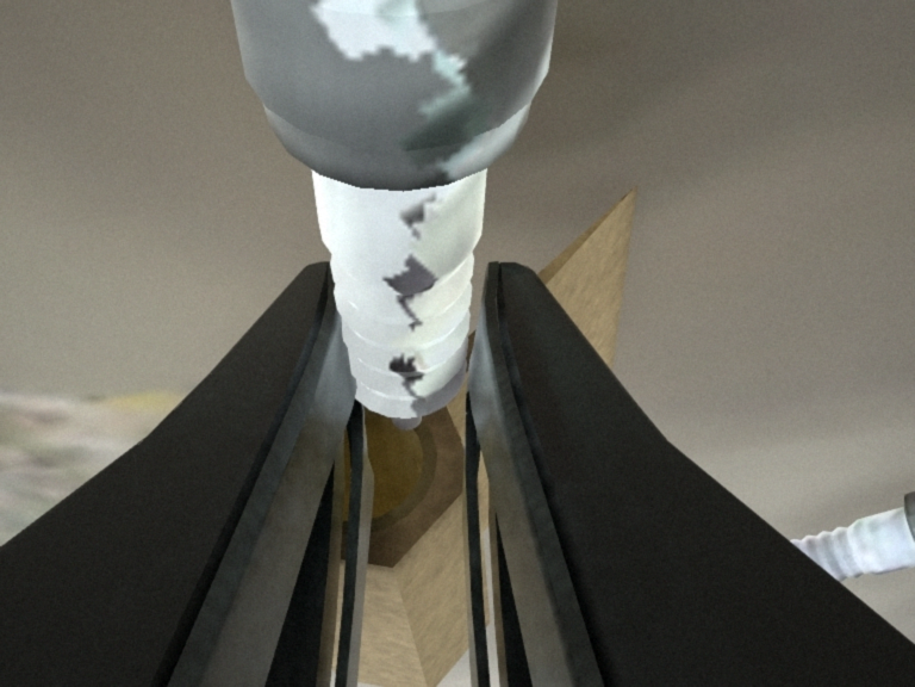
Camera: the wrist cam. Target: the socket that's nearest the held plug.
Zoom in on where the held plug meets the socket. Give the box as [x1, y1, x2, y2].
[180, 50, 700, 570]
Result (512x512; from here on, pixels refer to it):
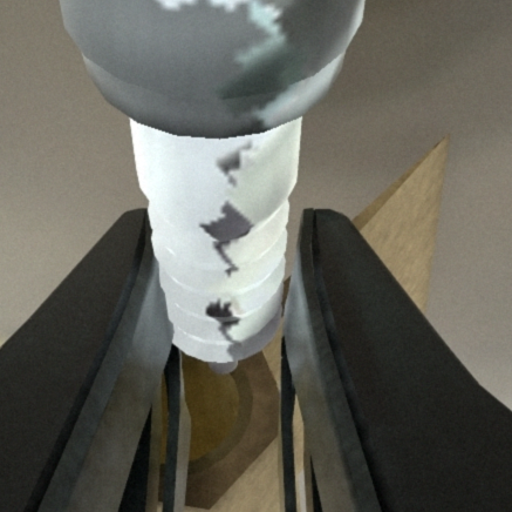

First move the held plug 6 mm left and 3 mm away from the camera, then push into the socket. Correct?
Not yet. Tilt the held plug's rear end 5° left and 2° away from the camera, pivoting on its leading end. Then make that move, and guide it straight in.
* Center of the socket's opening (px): (175, 404)
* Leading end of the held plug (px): (222, 361)
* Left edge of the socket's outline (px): (111, 421)
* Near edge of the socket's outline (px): (188, 461)
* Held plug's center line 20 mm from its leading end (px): (219, 235)
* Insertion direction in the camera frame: [0.06, 0.58, 0.81]
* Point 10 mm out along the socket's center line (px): (161, 357)
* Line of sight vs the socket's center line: 30°
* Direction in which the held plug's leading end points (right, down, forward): [-0.03, 0.57, 0.82]
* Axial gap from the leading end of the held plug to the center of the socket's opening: 11 mm
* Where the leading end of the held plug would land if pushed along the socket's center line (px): (233, 413)
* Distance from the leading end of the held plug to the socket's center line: 7 mm
